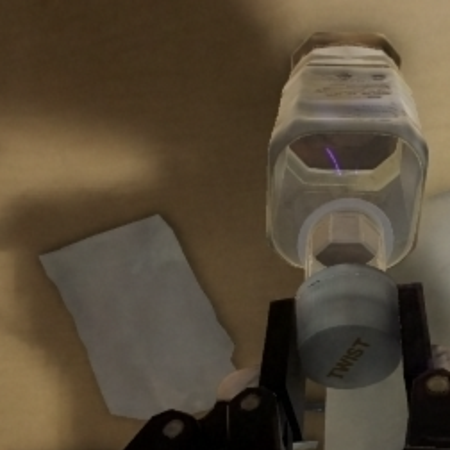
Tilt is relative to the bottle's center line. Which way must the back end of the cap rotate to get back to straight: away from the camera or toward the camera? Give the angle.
Toward the camera, 14°

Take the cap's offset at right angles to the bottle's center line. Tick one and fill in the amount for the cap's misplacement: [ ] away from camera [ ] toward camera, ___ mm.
Away from camera, 2.4 mm

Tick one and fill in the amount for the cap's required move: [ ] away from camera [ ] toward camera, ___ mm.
Toward camera, 2.4 mm

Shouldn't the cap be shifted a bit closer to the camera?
Yes
